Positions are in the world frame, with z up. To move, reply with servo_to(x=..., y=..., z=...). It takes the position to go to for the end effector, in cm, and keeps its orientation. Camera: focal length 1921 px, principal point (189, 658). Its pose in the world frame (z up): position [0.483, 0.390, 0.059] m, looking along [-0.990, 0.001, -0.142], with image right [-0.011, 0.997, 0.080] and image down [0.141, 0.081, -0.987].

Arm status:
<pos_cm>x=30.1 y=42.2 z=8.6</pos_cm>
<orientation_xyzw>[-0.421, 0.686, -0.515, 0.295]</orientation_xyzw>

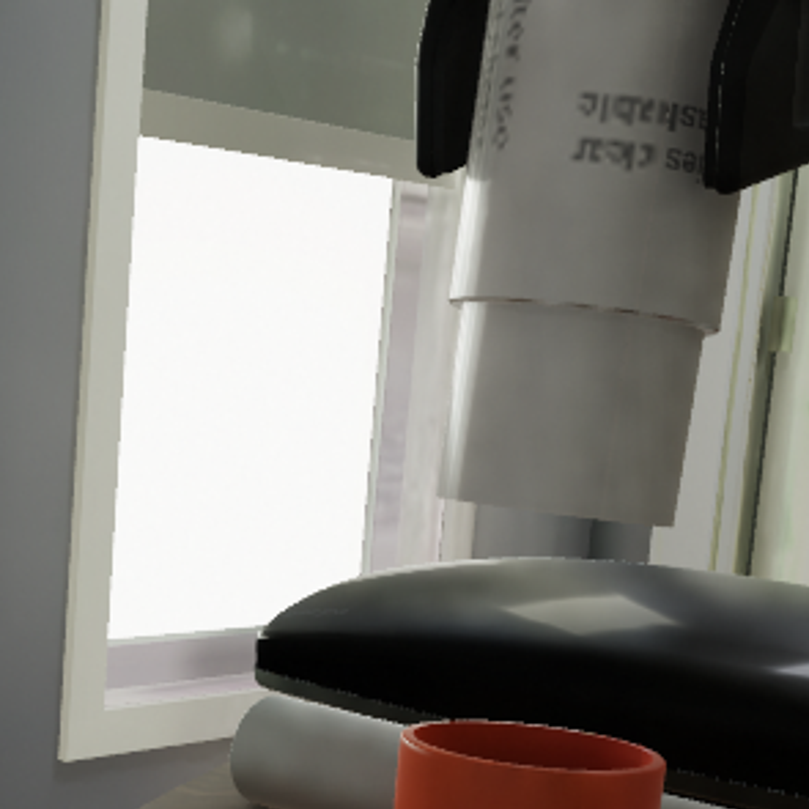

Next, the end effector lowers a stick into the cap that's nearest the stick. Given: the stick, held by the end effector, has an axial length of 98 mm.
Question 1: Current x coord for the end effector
30.1 cm
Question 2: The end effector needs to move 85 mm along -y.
servo_to(x=30.1, y=33.7, z=8.6)
